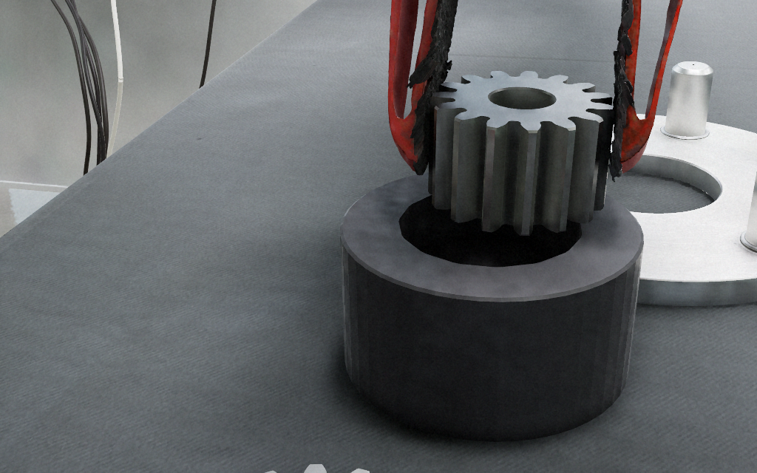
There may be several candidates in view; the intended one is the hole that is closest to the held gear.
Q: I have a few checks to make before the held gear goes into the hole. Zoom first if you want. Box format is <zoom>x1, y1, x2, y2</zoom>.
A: <zoom>320, 0, 680, 360</zoom>
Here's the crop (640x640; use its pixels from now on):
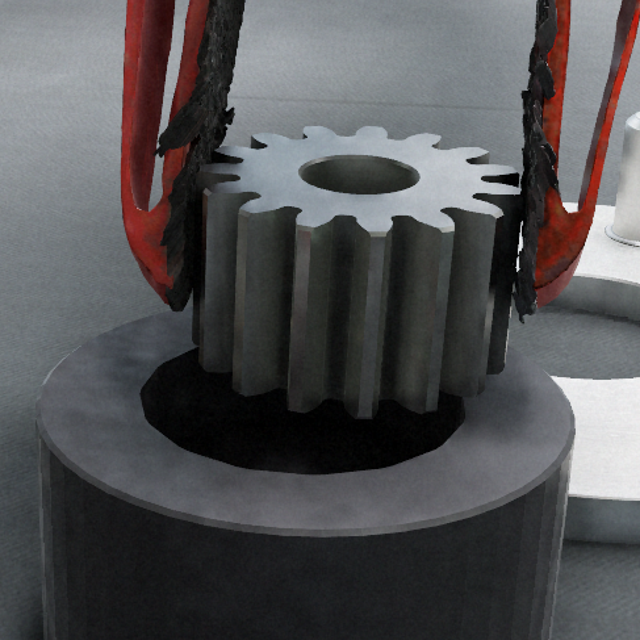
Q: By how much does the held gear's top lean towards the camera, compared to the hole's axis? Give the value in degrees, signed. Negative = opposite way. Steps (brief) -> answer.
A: Leading end at [346, 349]
20 mm back along its center line: [356, 211]
If it were straight, that would be at [353, 210]
The difference has a component of 0.6 px towards the camera
At about 2.55 px/mm, that's 0.6 / 2.55 = 0.2 mm
Its top leans asin(0.2 / 20) = 1° that way, so its leading end points away from the camera
Answer: 1
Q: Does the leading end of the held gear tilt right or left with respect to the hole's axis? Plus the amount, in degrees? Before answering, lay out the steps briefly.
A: Leading end at [346, 349]
20 mm back along its center line: [356, 211]
If it were straight, that would be at [353, 210]
The difference has a component of 2.5 px right
At about 7.67 px/mm, that's 2.5 / 7.67 = 0.3 mm
Its top leans asin(0.3 / 20) = 1° that way, so its leading end points left
Answer: left, 1 degree
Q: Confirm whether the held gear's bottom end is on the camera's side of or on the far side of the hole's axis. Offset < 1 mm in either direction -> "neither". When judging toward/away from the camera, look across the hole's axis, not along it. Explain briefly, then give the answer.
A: Leading end at [346, 349], hole at [301, 398]
Gap along the axis ≈ 3.7 mm
Pushed straight in, it lands at [345, 374]
Its miss has a component of 25.8 px away from the camera
Scale that way ≈ 3.14 px/mm
Offset = 25.8 / 3.14 = 8.2 mm
Answer: far side
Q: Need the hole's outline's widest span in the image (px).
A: 326 px
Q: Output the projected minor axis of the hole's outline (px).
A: 140 px
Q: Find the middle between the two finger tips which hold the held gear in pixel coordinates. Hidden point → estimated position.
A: [346, 310]
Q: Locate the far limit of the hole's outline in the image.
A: [305, 333]
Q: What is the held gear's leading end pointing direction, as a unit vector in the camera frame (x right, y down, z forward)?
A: [0.00, 0.89, 0.46]
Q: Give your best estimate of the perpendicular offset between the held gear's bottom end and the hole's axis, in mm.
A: 10.1 mm
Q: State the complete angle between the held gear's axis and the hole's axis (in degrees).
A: 1 degree
